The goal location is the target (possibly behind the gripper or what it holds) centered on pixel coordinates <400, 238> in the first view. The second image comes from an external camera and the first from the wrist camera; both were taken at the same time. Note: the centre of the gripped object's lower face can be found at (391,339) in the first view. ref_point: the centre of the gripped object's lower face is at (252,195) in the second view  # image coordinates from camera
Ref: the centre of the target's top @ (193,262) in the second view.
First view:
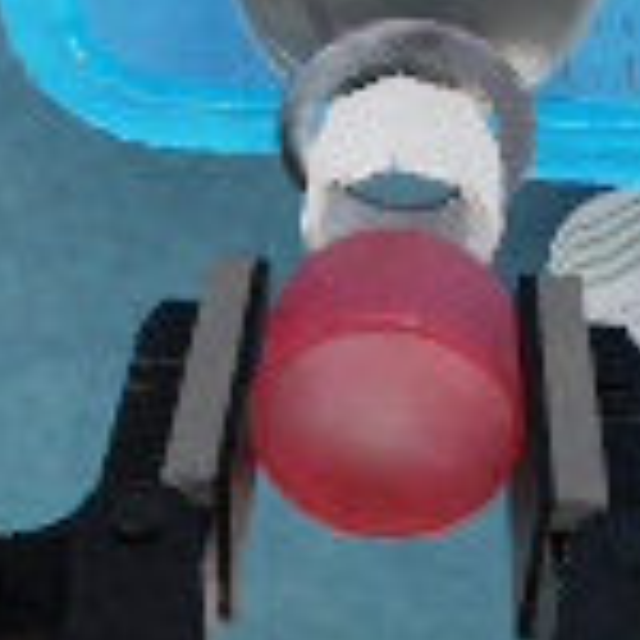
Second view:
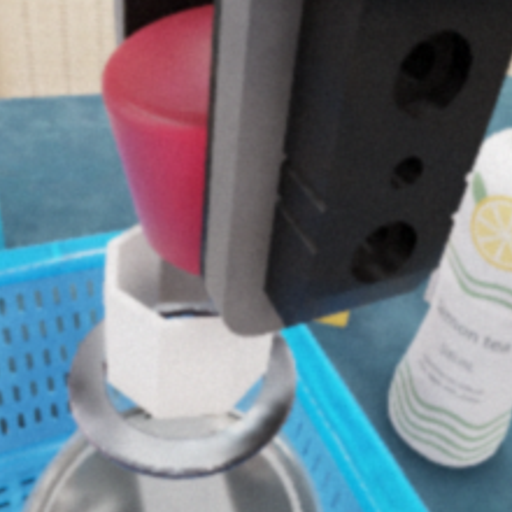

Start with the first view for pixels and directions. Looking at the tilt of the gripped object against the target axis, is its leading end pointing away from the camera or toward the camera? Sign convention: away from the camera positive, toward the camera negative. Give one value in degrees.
+13
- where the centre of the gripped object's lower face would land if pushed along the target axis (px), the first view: (395,285)
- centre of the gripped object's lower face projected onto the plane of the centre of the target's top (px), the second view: (245,253)
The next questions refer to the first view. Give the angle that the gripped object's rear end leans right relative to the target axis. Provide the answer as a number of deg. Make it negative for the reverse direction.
-1
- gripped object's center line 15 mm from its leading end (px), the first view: (386,406)
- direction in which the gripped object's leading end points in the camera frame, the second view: [0.06, 0.77, 0.63]
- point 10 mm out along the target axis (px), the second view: (197,202)
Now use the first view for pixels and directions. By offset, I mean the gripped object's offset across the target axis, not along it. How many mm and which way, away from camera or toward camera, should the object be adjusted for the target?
7.5 mm toward the camera.
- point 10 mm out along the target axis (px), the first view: (397,292)
